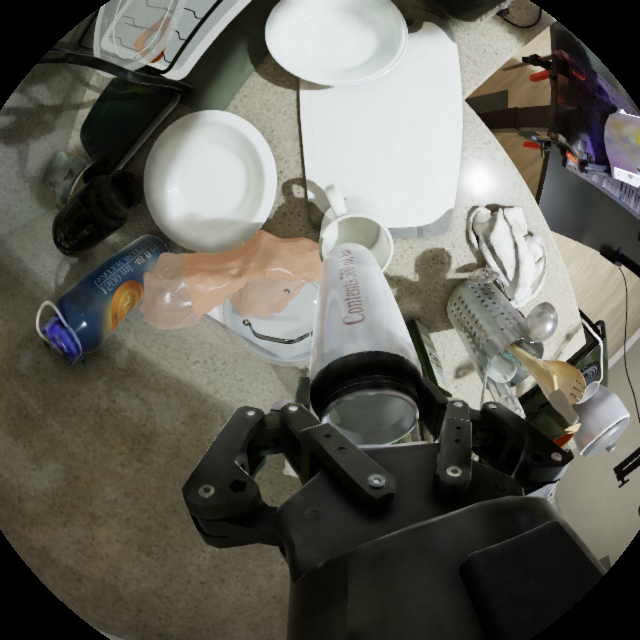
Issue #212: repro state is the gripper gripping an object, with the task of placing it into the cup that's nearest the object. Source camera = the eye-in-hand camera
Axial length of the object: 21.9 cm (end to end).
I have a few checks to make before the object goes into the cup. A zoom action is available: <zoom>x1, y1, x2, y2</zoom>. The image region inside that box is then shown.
<zoom>170, 190, 500, 520</zoom>
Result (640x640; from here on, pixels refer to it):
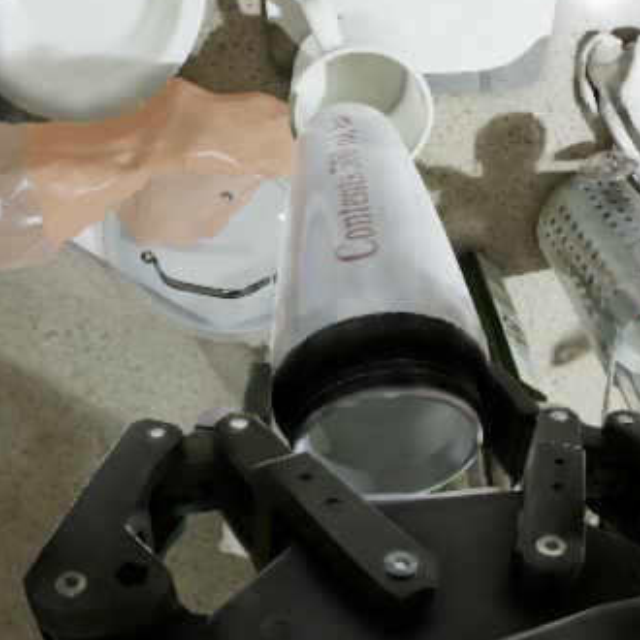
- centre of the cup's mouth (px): [361, 116]
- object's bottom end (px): [348, 155]
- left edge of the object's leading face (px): [294, 164]
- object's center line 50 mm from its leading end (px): [353, 189]
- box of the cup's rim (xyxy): [294, 51, 427, 175]
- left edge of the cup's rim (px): [295, 127]
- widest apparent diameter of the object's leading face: 109 px
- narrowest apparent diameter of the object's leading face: 101 px
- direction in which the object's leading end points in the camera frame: [0.04, -0.54, 0.84]
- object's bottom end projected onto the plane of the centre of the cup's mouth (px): [347, 146]

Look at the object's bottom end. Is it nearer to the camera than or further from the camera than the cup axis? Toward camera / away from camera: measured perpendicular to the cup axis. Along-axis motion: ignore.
further

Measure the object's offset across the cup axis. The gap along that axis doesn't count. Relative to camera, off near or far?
Far

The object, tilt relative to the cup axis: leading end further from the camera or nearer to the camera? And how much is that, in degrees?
further, 4°

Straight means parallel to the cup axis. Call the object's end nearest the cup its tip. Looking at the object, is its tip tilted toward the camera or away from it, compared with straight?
away

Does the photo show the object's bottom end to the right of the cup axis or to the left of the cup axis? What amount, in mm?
left, 12.3 mm

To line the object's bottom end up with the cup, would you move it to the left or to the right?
right
